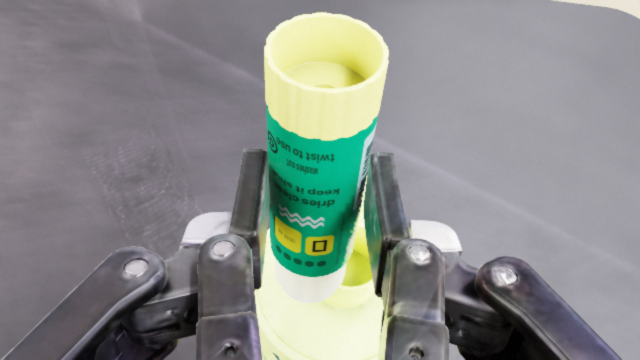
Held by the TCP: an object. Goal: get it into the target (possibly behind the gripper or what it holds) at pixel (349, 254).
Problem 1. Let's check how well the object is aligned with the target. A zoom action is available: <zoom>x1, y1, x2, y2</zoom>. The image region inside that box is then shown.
<zoom>180, 40, 500, 360</zoom>
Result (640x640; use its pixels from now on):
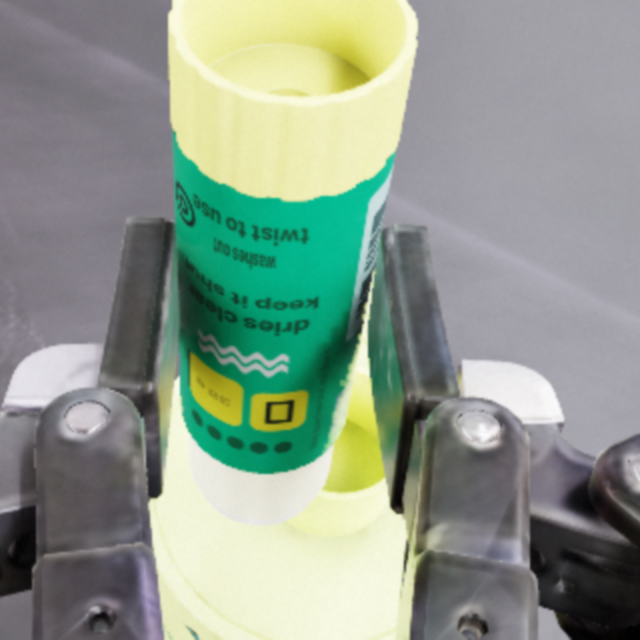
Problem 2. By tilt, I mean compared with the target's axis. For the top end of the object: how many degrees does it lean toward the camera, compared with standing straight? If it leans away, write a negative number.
-10°
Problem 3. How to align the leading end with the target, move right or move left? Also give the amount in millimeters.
15 mm right
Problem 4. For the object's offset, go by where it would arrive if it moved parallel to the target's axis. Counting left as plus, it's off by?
15 mm
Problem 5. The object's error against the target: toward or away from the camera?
Toward
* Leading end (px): [259, 469]
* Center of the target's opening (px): [339, 429]
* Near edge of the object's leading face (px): [247, 526]
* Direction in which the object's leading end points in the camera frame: [-0.05, 0.62, 0.78]
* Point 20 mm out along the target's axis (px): [349, 392]
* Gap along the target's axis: 11 mm
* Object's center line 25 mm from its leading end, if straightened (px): [263, 422]
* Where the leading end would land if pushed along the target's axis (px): [257, 487]
